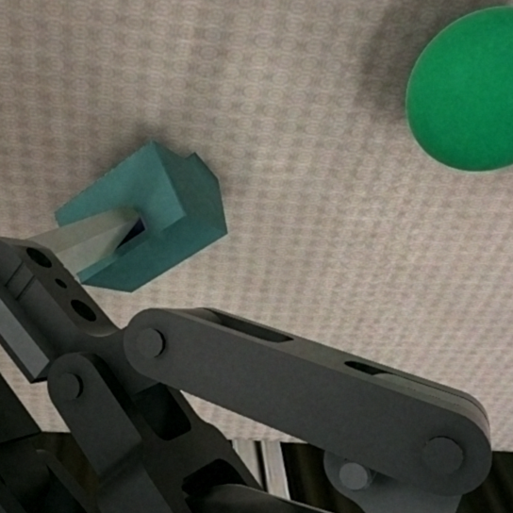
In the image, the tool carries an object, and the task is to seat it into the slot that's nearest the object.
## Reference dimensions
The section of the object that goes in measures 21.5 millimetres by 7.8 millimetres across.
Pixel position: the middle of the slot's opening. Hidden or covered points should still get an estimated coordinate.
(122, 234)

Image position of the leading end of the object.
(119, 229)

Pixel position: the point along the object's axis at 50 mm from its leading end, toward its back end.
(80, 247)

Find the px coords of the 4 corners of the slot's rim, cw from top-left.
(100, 238), (138, 213), (145, 229), (107, 255)

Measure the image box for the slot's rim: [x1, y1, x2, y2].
[100, 213, 145, 255]

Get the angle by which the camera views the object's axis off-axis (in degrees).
18°

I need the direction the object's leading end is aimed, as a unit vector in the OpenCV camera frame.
[0.22, -0.28, 0.93]

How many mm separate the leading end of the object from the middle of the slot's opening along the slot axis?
2.7 mm

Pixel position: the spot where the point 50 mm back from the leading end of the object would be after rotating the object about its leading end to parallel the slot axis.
(43, 204)

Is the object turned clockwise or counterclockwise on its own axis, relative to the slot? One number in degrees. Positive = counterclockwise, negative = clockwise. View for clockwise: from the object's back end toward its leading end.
19

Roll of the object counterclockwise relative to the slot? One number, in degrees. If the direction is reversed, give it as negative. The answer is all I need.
19

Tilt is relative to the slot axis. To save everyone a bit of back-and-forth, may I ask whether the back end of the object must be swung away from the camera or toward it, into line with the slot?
Away

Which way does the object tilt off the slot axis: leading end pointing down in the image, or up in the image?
Up

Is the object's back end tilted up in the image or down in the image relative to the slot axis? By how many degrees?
Down, 12°
